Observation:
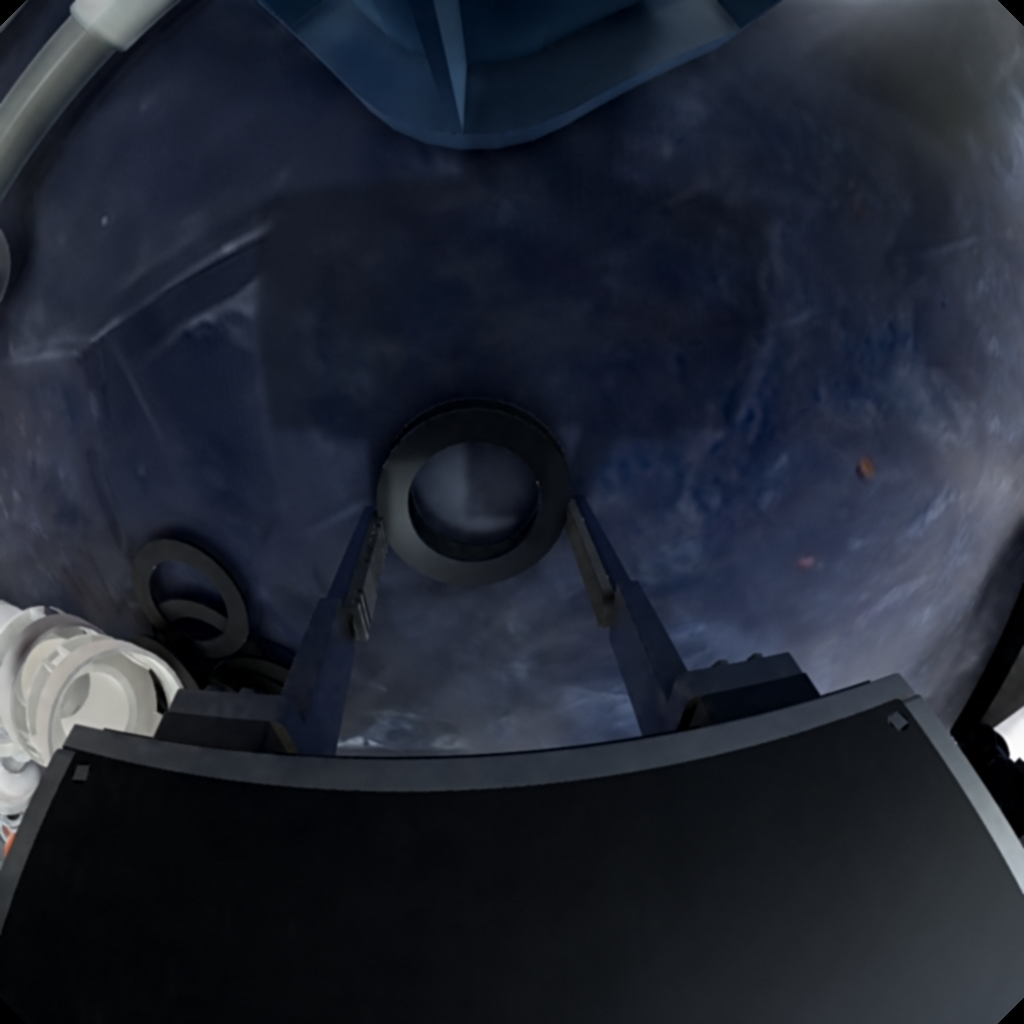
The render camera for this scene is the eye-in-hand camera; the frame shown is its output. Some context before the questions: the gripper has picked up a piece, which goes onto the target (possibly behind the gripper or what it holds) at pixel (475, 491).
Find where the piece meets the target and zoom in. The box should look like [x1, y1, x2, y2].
[270, 260, 650, 640]
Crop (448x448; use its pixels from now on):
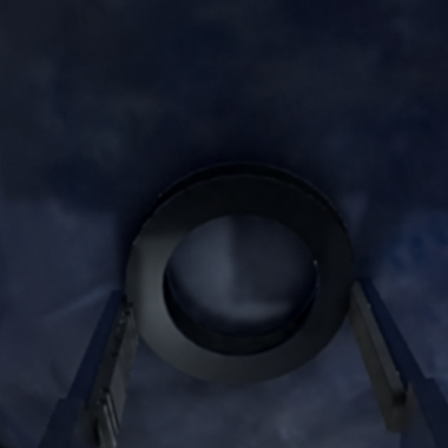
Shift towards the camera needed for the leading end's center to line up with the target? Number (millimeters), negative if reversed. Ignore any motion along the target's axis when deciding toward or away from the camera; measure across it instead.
1.9
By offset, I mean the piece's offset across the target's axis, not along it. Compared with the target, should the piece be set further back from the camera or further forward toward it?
Further forward
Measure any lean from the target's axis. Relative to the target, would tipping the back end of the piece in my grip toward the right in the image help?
No
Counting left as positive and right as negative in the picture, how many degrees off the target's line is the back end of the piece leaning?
-5°
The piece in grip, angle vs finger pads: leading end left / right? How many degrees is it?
Unclear from this view: probably between 23° left and 12° right. I'd look again from closer, or from another side.
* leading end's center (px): (240, 285)
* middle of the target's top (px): (242, 273)
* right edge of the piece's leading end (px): (351, 290)
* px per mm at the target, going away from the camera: 3.1
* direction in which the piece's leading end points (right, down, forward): [-0.13, -0.45, 0.88]
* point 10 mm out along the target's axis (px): (241, 289)
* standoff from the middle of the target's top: 4.5 mm
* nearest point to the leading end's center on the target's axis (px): (241, 280)
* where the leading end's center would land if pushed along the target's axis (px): (241, 278)
